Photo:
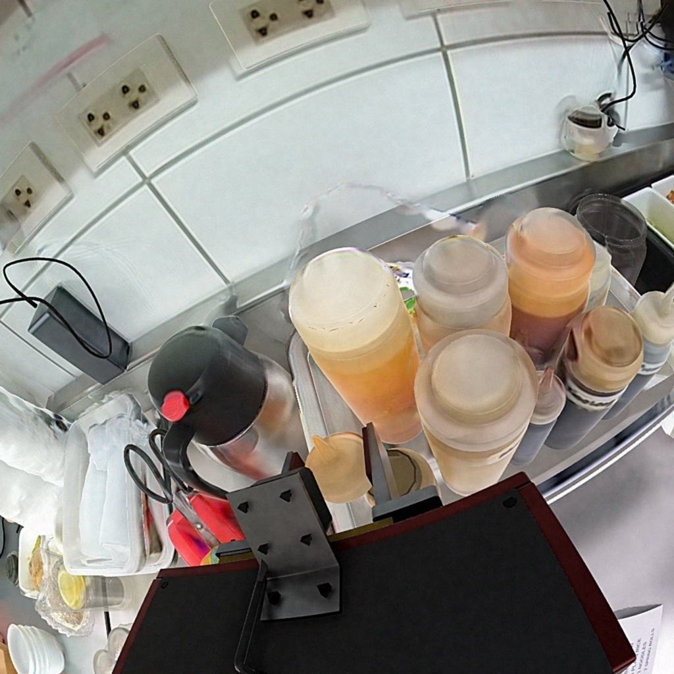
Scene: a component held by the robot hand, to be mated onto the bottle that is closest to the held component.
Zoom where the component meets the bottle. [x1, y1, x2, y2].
[260, 380, 420, 540]
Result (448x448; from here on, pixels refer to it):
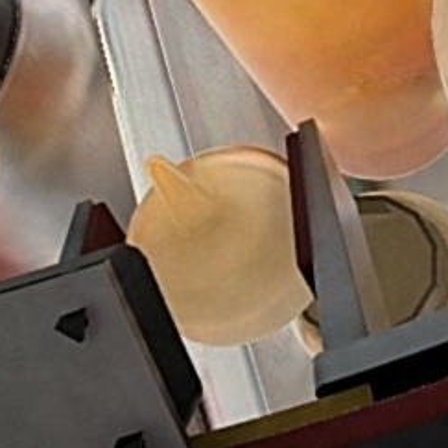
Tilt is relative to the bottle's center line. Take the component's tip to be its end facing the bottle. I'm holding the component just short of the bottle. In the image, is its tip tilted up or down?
Down
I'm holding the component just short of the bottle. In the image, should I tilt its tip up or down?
Up
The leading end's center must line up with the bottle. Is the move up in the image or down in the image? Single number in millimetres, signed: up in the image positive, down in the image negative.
1.7
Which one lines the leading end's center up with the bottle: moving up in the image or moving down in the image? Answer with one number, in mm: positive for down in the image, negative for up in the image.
-1.7
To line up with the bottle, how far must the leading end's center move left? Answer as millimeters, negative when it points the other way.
-20.6
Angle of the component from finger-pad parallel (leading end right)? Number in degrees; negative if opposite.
1
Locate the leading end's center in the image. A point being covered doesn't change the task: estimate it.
(240, 258)
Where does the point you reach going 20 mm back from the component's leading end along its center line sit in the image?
(200, 215)
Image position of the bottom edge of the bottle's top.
(365, 341)
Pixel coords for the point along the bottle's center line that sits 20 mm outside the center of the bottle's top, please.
(342, 249)
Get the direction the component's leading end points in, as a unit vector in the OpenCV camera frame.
[0.41, 0.71, 0.57]
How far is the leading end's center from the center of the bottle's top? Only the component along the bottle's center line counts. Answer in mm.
28.2 mm
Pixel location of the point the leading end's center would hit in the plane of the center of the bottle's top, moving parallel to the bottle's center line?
(277, 281)
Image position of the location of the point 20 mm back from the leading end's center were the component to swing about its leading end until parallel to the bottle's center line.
(207, 237)
